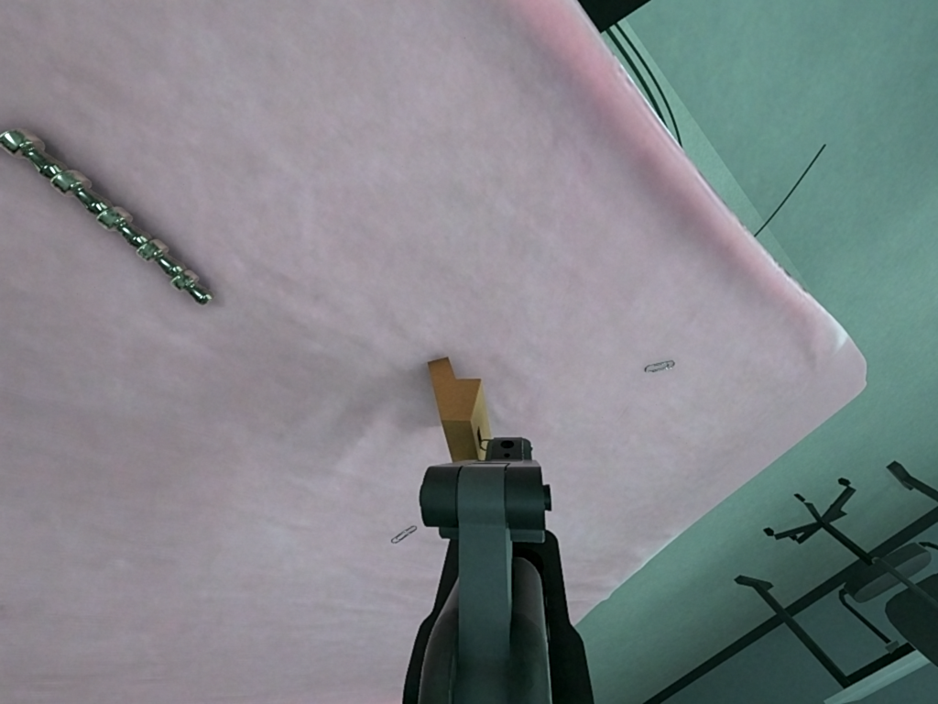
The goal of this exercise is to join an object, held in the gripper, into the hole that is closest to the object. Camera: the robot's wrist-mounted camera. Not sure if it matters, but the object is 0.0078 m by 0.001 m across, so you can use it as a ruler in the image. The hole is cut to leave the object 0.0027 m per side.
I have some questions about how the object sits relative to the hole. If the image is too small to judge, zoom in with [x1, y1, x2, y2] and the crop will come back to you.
[420, 380, 520, 480]
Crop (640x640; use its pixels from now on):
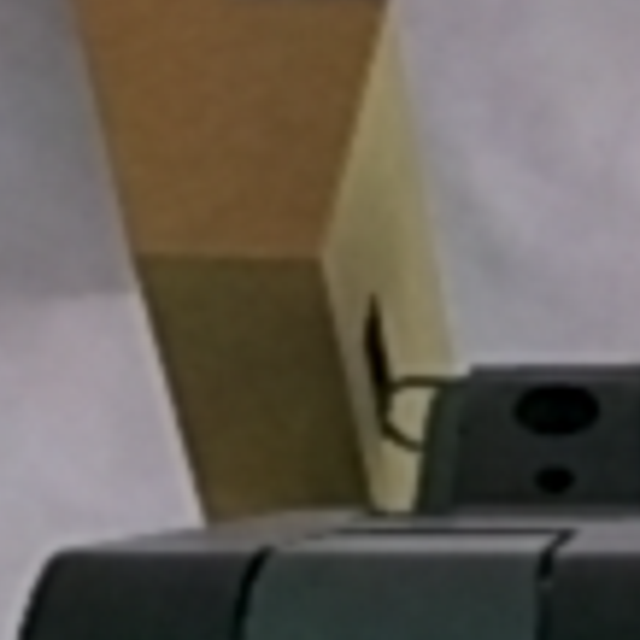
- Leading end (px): [375, 413]
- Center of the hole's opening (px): [378, 366]
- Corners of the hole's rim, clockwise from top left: [374, 285], [394, 392], [383, 447], [361, 339]
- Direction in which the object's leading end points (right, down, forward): [-0.97, 0.03, 0.25]
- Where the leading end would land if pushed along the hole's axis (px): [362, 412]
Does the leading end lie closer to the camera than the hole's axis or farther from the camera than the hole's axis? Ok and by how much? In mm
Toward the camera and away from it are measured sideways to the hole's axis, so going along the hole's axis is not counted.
Can't tell exactly from this view: probably between 10.0 mm closer and 1.0 mm farther. A closer look or another angle would help.
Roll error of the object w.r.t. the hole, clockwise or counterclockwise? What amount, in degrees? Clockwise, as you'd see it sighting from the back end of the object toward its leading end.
Unclear from this view: probably between 34° clockwise and 5° clockwise. A closer look or another angle would help.
